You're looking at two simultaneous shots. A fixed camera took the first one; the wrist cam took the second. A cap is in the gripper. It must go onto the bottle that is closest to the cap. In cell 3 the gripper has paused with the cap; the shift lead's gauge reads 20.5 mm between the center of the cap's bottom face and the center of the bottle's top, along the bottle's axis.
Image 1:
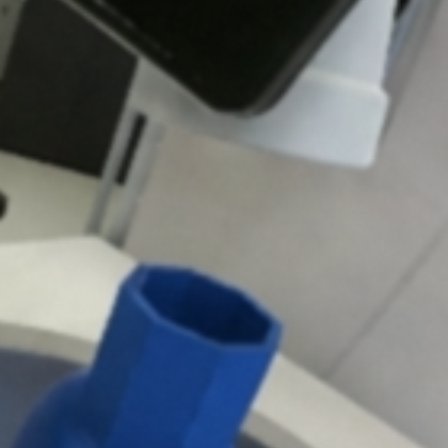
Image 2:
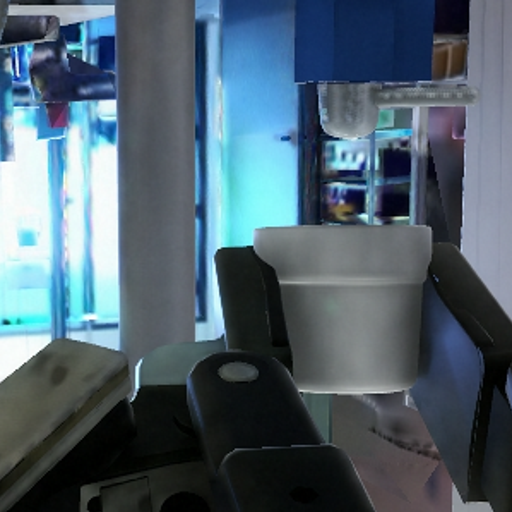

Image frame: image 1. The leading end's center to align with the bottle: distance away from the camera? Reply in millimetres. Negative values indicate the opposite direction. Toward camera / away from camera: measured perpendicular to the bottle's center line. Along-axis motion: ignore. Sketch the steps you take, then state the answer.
Image 1: leading end at (251, 132), bottle at (205, 304)
Image 2: leading end at (341, 227), bottle at (361, 83)
Let g be the gap along the axis, d the offset away from image 1's camera, and s the offset to the right in image 1
s ≈ -2.3 mm
In image 1 it looks 18.1 mm out along the axis: 0.93 g + 0.37 d + 0.01 s = 18.1
In image 2 it looks -2.5 mm across the axis (right is positive): 1.0 d + 0.04 s = -2.5
Solving: g = 20.4 mm, d = -2.4 mm
=> 2.4

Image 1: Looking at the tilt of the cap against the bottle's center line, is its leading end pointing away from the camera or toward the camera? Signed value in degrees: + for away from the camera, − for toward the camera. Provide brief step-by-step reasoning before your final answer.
If it were straight, the cap would be seen about 82° from end-on
It's seen about 84° from end-on
Its back end leans 84 - 82 = 2° away from the camera, so its leading end points toward the camera
=> -2

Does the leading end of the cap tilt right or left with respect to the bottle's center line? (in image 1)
Right
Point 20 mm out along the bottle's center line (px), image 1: (271, 142)
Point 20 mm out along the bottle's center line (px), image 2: (358, 222)
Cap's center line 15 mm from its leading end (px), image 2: (340, 331)
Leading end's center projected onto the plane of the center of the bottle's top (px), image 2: (343, 83)
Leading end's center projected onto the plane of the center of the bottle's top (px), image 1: (183, 304)
